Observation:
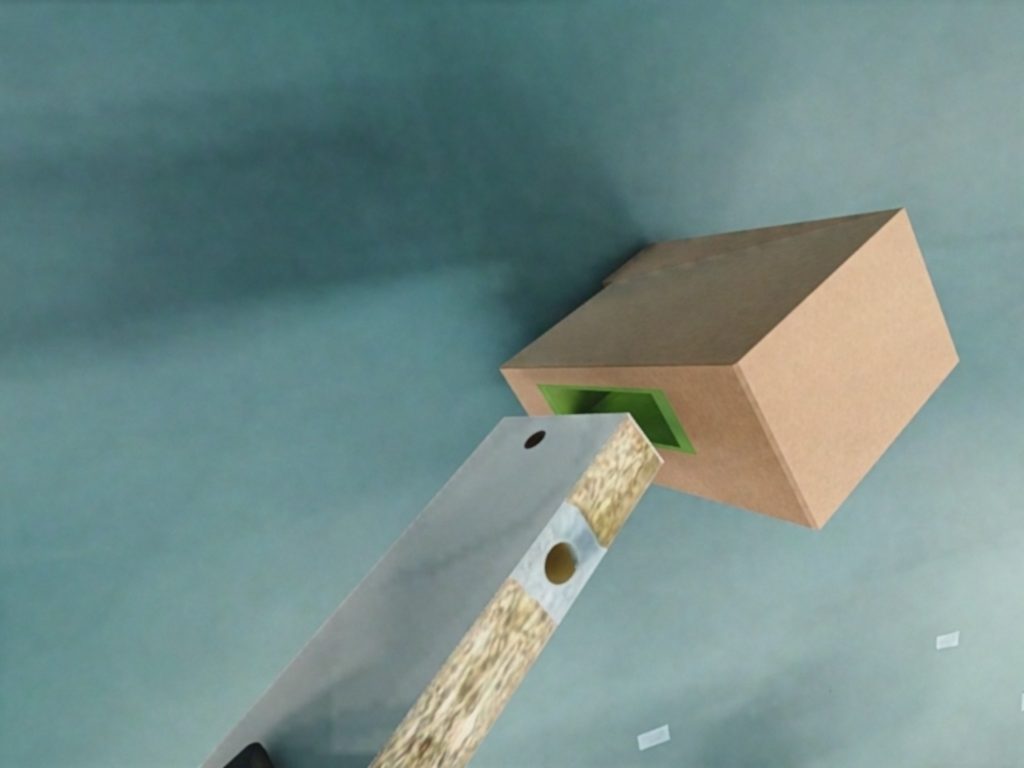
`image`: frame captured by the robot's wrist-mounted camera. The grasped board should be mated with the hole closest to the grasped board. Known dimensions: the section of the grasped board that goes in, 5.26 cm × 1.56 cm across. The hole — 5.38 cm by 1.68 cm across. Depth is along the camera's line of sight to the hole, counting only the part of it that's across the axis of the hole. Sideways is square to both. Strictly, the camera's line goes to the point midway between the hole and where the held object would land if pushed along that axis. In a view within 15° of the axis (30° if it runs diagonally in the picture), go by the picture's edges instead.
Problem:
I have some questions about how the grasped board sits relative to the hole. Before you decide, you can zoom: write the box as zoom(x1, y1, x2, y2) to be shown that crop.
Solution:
zoom(240, 148, 860, 768)
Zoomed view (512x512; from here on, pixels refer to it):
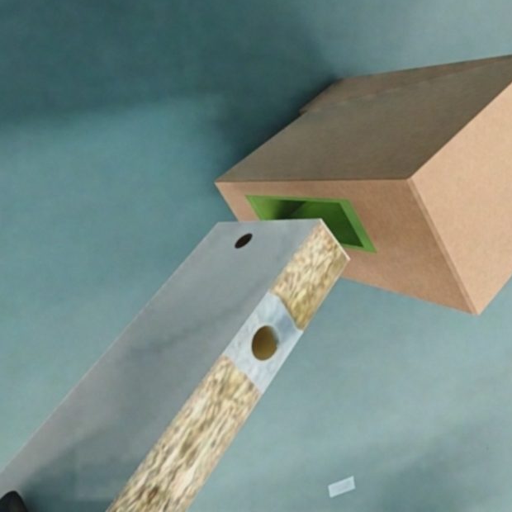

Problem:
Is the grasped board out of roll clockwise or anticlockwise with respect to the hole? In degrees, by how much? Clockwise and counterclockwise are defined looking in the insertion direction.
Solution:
0°

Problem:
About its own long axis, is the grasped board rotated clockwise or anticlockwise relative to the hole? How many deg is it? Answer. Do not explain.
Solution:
0°

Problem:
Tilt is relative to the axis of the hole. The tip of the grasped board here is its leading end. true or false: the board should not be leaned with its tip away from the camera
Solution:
true

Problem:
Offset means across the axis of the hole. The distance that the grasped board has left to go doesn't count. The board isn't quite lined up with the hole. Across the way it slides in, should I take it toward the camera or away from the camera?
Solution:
away

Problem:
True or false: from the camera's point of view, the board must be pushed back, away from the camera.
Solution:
True

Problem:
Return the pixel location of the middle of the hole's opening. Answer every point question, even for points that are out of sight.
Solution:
x=299, y=219

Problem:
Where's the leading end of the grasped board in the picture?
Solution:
x=274, y=238

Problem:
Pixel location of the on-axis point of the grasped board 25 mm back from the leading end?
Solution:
x=228, y=297

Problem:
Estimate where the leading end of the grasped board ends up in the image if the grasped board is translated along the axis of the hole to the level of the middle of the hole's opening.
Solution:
x=307, y=210
